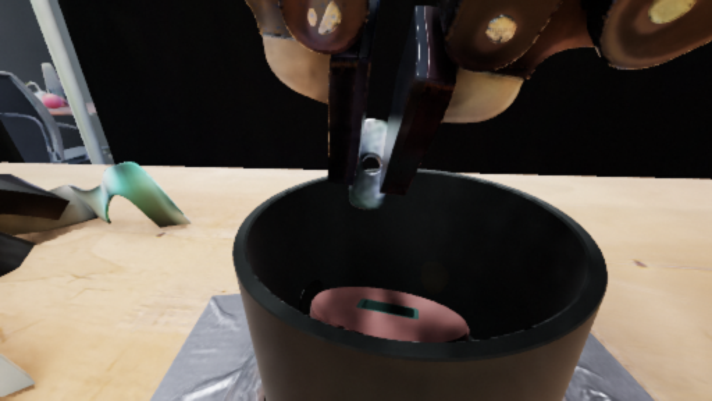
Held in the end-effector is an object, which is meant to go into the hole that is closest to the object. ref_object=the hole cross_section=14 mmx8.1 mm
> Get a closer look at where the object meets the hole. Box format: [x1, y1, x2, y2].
[160, 0, 490, 330]
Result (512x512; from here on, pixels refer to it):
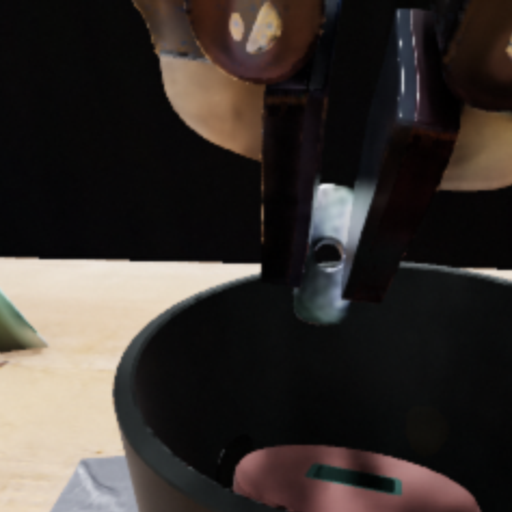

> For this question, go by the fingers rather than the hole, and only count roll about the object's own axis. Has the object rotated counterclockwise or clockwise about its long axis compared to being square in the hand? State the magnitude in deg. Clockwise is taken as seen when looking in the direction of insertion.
Clockwise, 0.9 degrees

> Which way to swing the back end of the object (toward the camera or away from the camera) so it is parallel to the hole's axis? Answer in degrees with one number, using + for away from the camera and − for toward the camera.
-1.3

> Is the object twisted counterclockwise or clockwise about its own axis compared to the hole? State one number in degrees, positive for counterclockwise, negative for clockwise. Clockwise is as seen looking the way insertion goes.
12.3

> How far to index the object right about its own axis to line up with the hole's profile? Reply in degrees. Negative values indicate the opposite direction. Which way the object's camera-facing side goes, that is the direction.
-12.3

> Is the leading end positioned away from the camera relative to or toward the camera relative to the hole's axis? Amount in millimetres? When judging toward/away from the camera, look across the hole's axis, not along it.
Away, 1.9 mm

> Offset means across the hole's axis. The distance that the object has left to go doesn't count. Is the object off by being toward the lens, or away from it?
Away from the lens, 1.9 mm.

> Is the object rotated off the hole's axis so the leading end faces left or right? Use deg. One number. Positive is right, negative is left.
-0.8
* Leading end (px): [318, 324]
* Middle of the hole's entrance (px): [354, 478]
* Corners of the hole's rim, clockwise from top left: [319, 464], [394, 479], [394, 493], [311, 477]
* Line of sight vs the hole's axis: 73.2 degrees
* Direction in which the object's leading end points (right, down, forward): [-0.14, 0.99, -0.06]
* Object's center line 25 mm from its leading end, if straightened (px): [335, 192]
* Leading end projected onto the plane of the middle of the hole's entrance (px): [299, 466]
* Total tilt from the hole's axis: 1.5 degrees
